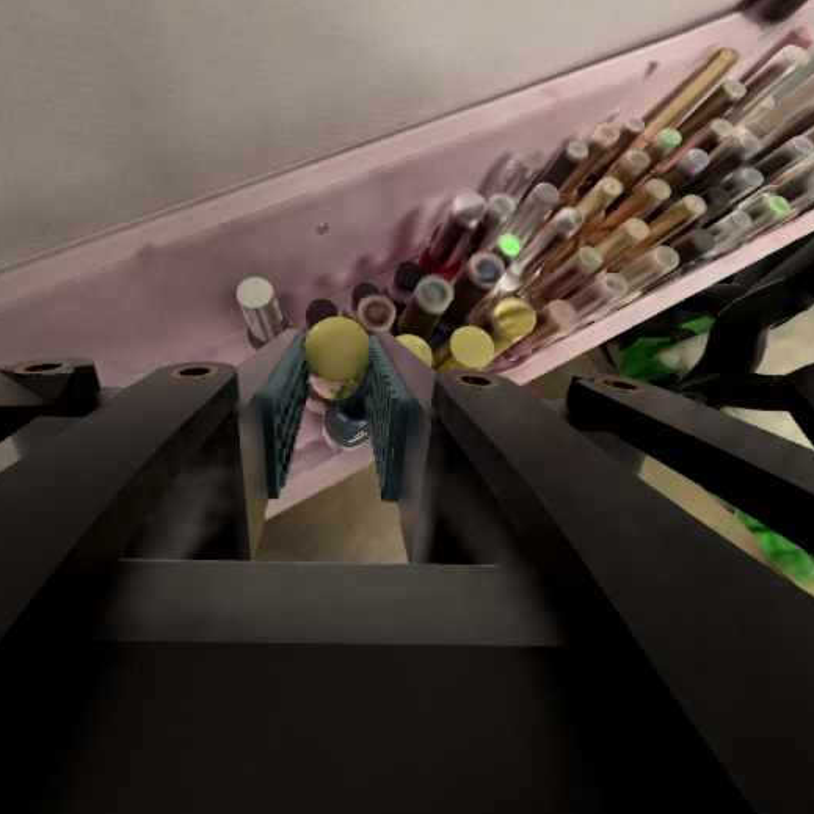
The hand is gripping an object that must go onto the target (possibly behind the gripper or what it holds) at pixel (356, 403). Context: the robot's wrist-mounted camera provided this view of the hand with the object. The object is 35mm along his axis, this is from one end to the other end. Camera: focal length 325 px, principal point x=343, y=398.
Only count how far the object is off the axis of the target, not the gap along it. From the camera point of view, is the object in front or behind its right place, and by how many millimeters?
Behind, 8.5 mm
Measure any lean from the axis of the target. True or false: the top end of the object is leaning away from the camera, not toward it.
False
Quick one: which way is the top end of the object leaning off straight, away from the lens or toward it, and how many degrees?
Toward the lens, 5°
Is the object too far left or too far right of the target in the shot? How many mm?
Left, 10.9 mm
